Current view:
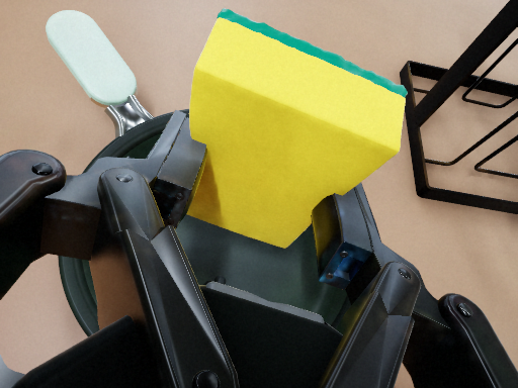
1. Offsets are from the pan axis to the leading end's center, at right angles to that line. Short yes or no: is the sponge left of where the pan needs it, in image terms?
No
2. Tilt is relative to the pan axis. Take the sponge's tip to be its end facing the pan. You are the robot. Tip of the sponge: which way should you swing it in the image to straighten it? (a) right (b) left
a
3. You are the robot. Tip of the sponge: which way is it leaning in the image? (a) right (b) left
b
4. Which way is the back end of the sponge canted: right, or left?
It's canted right.
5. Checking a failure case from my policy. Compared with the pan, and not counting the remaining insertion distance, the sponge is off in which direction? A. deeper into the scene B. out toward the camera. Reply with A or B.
A
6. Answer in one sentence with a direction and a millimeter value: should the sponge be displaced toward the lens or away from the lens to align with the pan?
It should be displaced 10.2 mm toward the lens.
